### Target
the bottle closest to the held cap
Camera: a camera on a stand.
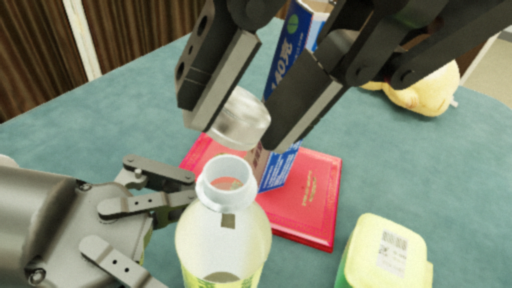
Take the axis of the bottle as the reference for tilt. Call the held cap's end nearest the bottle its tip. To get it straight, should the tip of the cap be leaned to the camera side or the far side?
Lean it 9° to the far side.
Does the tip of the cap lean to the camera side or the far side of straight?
It leans to the camera side, by 9°.
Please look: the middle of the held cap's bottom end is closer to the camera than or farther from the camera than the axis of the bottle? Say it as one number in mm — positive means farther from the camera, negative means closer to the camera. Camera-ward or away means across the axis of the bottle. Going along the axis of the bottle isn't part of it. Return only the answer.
-4.7
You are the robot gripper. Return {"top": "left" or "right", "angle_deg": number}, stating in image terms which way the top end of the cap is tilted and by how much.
{"top": "right", "angle_deg": 25}
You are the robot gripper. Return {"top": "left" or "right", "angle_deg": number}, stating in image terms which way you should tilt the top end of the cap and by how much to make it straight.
{"top": "left", "angle_deg": 25}
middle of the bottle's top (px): (227, 172)
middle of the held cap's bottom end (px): (226, 125)
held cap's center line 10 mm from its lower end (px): (239, 106)
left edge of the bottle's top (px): (202, 171)
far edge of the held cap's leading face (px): (226, 107)
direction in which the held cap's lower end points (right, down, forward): [-0.52, 0.70, 0.49]
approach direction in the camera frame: [-0.11, 0.70, 0.71]
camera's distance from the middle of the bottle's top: 14.8 cm
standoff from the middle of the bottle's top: 35.1 mm
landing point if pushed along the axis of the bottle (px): (223, 179)
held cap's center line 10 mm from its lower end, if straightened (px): (227, 106)
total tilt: 27°
